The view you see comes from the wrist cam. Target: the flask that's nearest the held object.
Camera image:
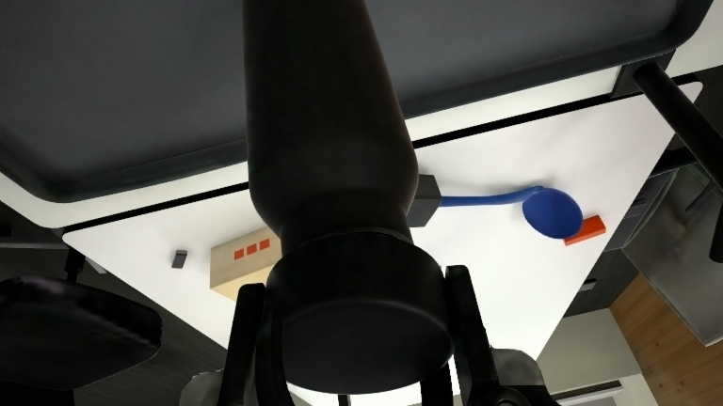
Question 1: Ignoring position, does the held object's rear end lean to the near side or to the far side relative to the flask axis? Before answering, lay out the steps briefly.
If it were straight, the held object would be seen about 66° from end-on
It's seen about 56° from end-on
Its rear end leans 66 - 56 = 10° to the near side, so its leading end points to the far side
Answer: near side
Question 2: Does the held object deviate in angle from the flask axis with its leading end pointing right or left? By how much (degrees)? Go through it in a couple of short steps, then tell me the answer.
Leading end at [355, 290]
30 mm back along its center line: [359, 377]
If it were straight, that would be at [372, 381]
The difference has a component of 11.9 px left
At about 3.38 px/mm, that's 11.9 / 3.38 = 3.5 mm
Its rear end leans asin(3.5 / 30) = 7° that way, so its leading end points right
Answer: right, 7 degrees
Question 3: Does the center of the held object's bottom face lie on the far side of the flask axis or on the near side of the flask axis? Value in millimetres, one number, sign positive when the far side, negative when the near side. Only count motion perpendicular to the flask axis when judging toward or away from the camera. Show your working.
Leading end at [355, 290], flask at [350, 264]
Gap along the axis ≈ 18.0 mm
Pushed straight on, it lands at [347, 245]
Its miss has a component of 19.2 px to the near side
Scale that way ≈ 1.27 px/mm
Offset = 19.2 / 1.27 = 15.1 mm
Answer: -15.1
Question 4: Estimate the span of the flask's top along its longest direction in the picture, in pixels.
133 px
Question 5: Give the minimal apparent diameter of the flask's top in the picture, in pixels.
62 px
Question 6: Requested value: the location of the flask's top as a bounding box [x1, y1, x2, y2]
[283, 227, 414, 293]
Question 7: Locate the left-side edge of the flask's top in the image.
[283, 276]
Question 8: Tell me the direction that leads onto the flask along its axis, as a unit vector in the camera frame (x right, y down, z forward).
[-0.17, -0.80, 0.57]
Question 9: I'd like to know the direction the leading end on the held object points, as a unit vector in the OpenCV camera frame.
[-0.04, -0.70, 0.71]
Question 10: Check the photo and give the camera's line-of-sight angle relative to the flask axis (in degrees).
63 degrees
